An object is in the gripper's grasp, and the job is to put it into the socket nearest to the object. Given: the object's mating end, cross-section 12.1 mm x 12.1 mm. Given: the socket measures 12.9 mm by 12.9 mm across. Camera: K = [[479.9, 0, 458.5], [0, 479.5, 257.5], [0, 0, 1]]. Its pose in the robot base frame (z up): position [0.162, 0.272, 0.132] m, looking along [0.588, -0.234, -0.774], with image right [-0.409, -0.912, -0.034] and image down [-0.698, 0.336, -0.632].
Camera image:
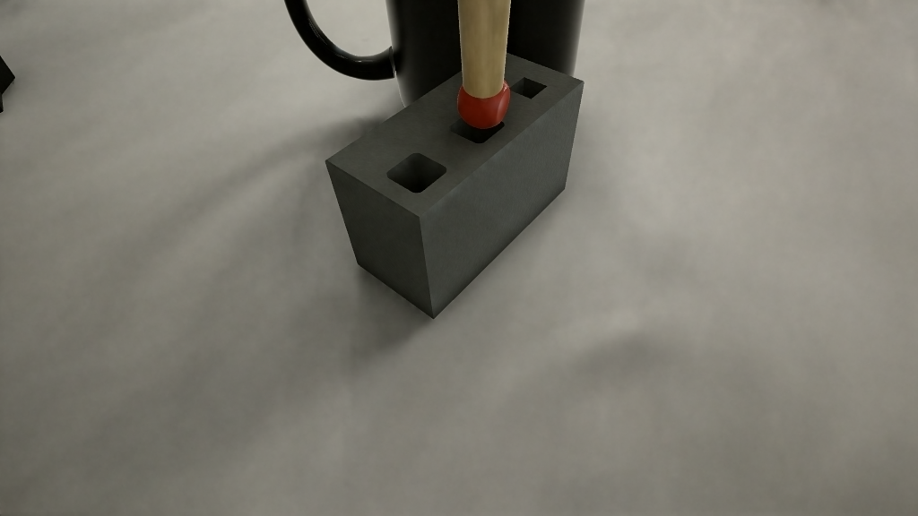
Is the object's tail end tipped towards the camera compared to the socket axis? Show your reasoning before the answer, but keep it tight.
Leading end at (483, 118)
30 mm back along its center line: (484, 22)
If it were straight, that would be at (484, 12)
The difference has a component of 8.6 px towards the camera
At about 1.9 px/mm, that's 8.6 / 1.9 = 4.5 mm
Its tail end leans asin(4.5 / 30) = 9° that way, so its leading end points away from the camera
Answer: Yes

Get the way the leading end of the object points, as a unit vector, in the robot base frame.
[0.14, -0.06, -0.99]

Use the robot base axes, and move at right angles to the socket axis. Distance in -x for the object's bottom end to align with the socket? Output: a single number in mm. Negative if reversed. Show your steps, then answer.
Move right ≈ -1.9 mm, along [-0.43, -0.90, 0.00]
Move away from the camera ≈ -0.6 mm, along [0.90, -0.43, 0.00]
x: -1.9 × -0.43 + -0.6 × 0.9 = 0.3 mm
Answer: -0.3

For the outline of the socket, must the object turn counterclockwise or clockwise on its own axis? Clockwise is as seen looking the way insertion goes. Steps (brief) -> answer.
Across its leading end, its midline runs from (465, 112) to (501, 123)
Matched to the socket, that would run from (468, 109) to (499, 126)
So it's rolled about 14° counterclockwise
Answer: Clockwise

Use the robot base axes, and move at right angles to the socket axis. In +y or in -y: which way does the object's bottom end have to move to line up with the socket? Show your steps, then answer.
Move right ≈ -1.9 mm, along [-0.43, -0.90, 0.00]
Move away from the camera ≈ -0.6 mm, along [0.90, -0.43, 0.00]
y: -1.9 × -0.9 + -0.6 × -0.43 = 2.0 mm
Answer: +y

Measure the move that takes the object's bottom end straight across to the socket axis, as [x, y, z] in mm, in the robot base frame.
[0.3, 2.0, 0.0]

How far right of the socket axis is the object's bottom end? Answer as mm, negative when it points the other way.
+1.9

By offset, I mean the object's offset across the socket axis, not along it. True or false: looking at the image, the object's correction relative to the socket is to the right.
False
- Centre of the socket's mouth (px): (476, 126)
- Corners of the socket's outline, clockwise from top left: (446, 128), (473, 108), (507, 123), (480, 145)
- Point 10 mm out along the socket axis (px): (476, 96)
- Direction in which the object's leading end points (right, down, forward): [0.03, 0.51, 0.86]
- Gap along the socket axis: 2.4 mm
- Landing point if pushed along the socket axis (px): (483, 125)
